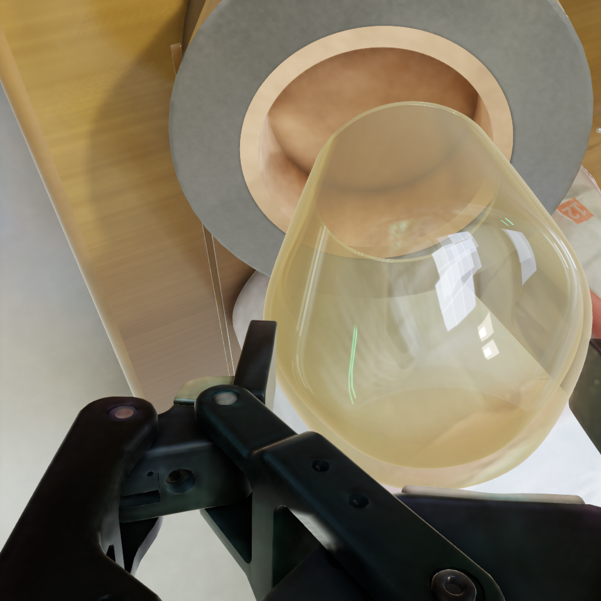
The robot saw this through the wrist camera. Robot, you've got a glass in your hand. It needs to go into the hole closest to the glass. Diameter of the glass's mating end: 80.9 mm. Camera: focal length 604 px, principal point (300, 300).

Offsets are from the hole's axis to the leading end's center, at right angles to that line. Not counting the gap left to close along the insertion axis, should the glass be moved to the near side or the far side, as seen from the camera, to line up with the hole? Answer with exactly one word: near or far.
near

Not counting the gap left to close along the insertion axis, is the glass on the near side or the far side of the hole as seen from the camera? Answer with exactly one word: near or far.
far

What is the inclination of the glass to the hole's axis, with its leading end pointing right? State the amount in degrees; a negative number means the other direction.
-1

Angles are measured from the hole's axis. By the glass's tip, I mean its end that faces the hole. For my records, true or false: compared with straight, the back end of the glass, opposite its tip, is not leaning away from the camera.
True

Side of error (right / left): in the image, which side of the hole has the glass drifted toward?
Right
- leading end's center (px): (403, 189)
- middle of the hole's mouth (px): (373, 161)
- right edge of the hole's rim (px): (493, 147)
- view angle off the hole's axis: 35 degrees
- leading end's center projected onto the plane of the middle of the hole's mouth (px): (402, 181)
